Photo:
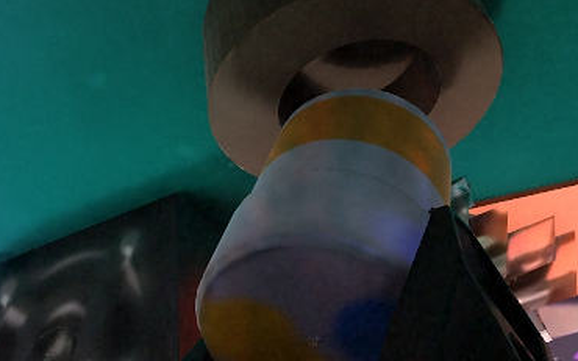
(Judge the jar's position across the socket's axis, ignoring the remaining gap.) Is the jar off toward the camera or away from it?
toward

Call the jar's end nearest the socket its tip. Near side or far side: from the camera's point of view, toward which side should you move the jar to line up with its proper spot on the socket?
Far side

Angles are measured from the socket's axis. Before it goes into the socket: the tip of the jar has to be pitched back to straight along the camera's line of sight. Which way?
Toward the lens

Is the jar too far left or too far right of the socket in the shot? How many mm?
Left, 2.7 mm

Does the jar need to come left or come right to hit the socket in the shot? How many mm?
Right, 2.7 mm

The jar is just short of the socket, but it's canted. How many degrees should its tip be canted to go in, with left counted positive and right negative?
+17.7°

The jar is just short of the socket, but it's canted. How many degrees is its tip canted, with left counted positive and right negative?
-17.7°

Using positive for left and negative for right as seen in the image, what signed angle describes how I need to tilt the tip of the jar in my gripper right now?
17.7°
